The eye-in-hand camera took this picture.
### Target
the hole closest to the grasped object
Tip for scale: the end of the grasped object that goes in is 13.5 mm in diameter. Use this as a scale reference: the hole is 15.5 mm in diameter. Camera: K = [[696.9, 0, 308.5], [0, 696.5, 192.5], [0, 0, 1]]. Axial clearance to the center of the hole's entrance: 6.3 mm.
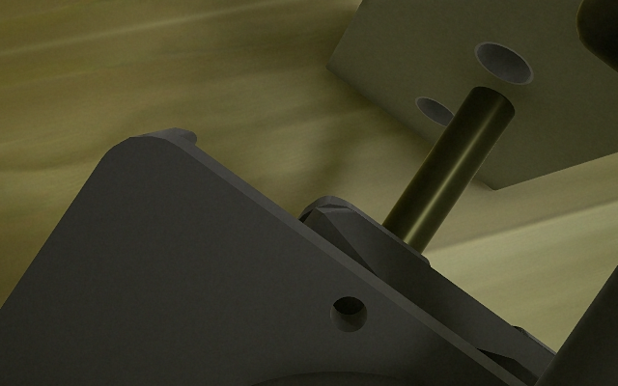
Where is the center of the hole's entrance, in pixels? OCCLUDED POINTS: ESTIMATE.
[503, 63]

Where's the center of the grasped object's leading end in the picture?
[493, 101]

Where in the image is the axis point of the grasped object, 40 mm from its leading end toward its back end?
[416, 220]

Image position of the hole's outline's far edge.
[495, 75]

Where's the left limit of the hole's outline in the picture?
[477, 48]

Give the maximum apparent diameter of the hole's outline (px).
60 px

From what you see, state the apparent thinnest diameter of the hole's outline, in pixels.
29 px

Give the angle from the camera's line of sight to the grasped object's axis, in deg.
63°

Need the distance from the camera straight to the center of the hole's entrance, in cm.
19.3 cm

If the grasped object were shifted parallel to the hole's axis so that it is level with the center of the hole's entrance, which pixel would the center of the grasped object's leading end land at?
[505, 83]

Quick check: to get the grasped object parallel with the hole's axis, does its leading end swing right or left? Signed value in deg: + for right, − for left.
1

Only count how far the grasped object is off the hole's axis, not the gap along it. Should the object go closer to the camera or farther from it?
Closer

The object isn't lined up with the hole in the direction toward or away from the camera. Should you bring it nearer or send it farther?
Nearer
